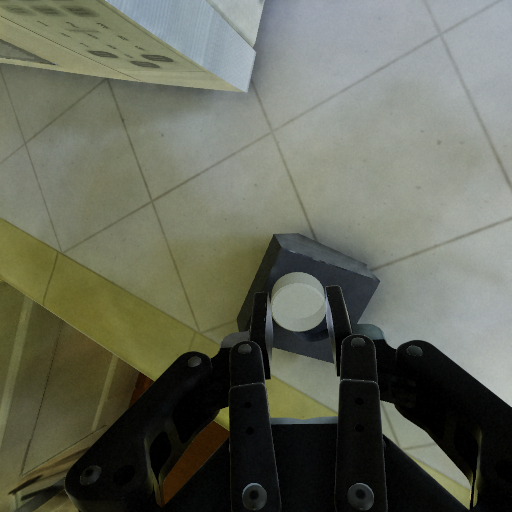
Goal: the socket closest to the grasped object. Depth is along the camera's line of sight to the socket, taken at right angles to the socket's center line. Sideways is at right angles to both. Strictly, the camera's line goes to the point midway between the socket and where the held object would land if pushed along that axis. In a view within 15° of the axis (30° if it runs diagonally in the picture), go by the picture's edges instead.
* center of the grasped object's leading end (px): (297, 295)
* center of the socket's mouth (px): (316, 318)
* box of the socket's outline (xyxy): [290, 294, 342, 341]
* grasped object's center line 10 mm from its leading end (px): (298, 305)
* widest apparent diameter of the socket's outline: 55 px
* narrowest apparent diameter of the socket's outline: 45 px
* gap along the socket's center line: 0.61 cm
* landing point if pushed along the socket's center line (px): (295, 290)
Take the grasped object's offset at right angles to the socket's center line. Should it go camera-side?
No.
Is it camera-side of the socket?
Yes.
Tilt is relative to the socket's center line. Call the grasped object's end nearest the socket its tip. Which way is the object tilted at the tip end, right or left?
Right
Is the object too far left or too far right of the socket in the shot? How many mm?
Left, 3.1 mm
